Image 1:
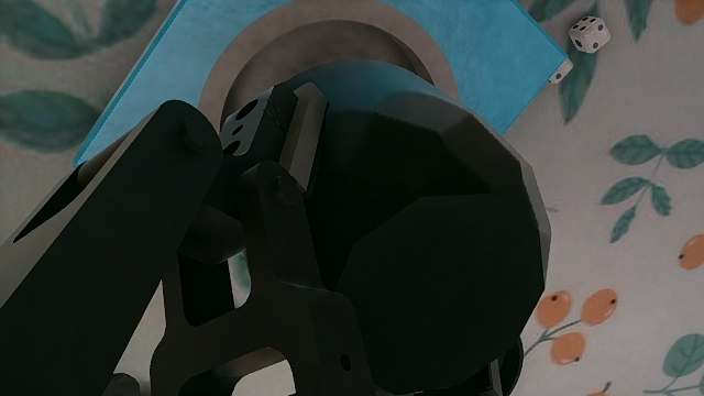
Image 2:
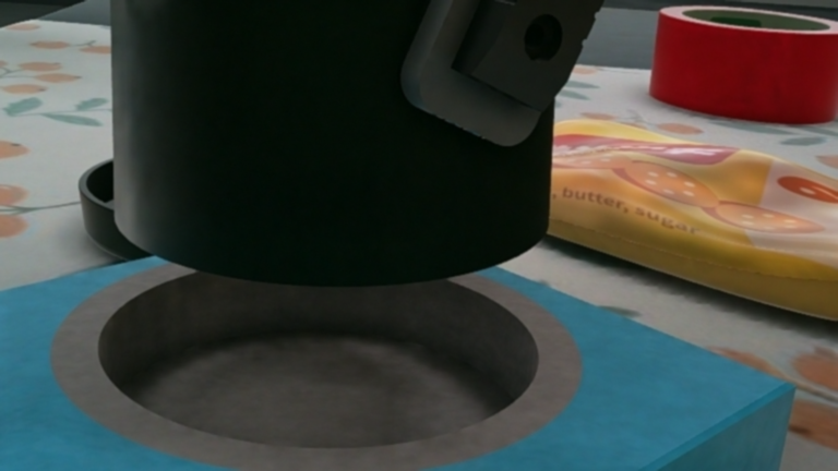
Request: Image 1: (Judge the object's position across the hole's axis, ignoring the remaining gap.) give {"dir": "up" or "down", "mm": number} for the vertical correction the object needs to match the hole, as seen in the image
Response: {"dir": "up", "mm": 8}
